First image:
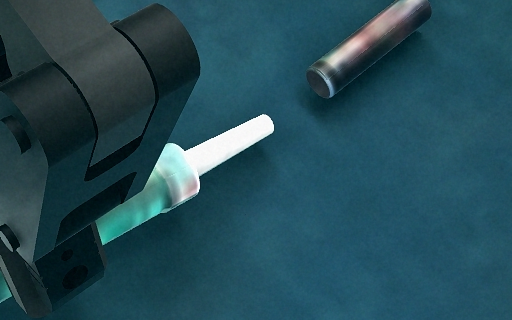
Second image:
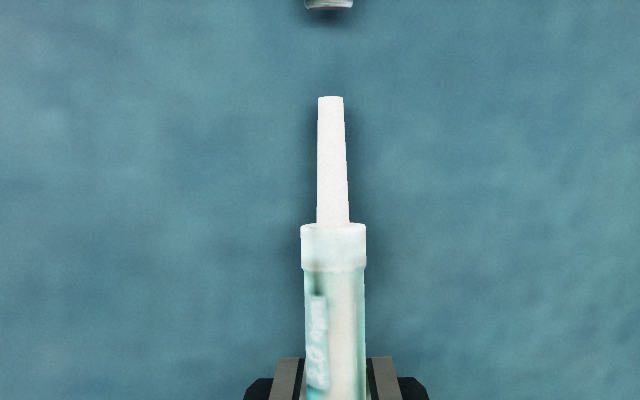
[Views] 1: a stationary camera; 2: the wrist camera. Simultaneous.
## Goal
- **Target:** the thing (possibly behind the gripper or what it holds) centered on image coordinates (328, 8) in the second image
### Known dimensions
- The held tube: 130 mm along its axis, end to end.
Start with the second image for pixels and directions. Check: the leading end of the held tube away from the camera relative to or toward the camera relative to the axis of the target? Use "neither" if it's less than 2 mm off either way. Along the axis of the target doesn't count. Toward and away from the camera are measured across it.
neither
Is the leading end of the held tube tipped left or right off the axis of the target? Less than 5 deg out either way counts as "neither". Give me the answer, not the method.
neither
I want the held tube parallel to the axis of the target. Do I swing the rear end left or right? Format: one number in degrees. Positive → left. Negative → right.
0.5
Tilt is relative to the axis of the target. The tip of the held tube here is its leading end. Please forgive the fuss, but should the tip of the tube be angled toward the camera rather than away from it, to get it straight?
Yes
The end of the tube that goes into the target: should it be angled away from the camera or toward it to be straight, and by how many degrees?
Toward the camera, 14.3°
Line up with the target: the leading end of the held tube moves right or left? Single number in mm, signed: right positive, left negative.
-0.2
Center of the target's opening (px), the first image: [317, 84]
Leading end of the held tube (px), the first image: [267, 123]
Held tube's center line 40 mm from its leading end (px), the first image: [153, 184]
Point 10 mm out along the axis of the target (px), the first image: [293, 103]
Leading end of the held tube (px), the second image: [330, 98]
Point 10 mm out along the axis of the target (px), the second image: [329, 53]
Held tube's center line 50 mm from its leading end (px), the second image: [334, 302]
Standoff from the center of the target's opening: 20.4 mm
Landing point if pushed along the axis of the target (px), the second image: [329, 8]
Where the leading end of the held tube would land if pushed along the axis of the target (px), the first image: [318, 84]
